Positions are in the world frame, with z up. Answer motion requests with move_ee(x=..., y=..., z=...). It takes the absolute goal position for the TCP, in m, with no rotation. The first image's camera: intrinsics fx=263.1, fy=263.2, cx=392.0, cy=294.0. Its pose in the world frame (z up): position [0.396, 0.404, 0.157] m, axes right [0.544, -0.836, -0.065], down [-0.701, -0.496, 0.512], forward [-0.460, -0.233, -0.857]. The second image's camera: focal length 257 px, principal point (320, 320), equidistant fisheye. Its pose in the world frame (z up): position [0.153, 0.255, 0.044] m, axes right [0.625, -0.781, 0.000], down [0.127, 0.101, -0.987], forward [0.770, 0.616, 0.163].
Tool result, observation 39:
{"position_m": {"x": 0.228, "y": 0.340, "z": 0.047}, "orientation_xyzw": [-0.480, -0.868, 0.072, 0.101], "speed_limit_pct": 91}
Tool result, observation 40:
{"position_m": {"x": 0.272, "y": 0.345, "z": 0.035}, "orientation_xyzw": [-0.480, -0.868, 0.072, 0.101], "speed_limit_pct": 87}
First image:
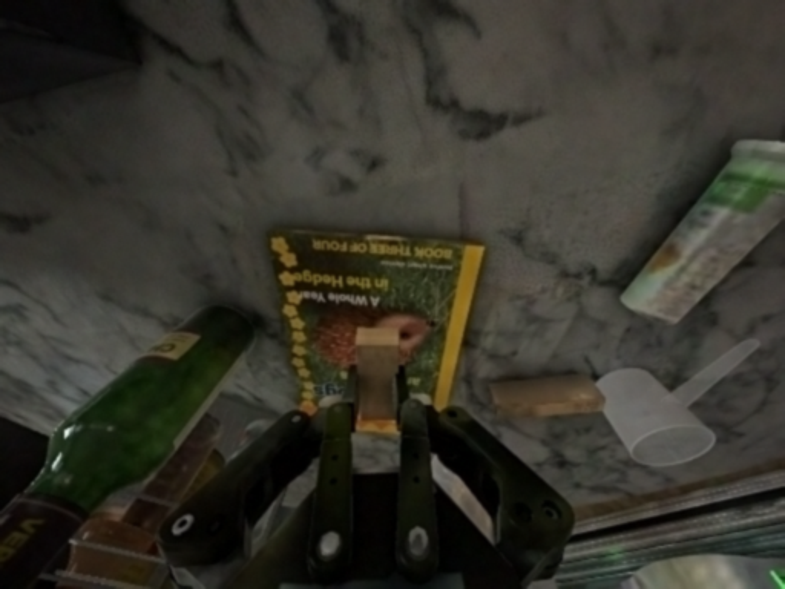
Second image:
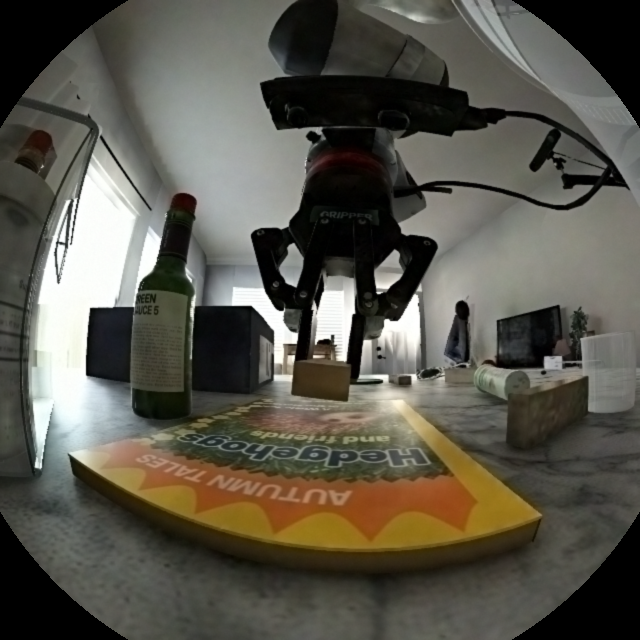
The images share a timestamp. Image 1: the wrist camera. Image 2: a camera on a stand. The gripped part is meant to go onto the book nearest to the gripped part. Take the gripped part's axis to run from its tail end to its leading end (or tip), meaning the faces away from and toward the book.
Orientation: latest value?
[-0.480, -0.868, 0.072, 0.101]
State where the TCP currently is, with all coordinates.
{"x": 0.272, "y": 0.345, "z": 0.035}
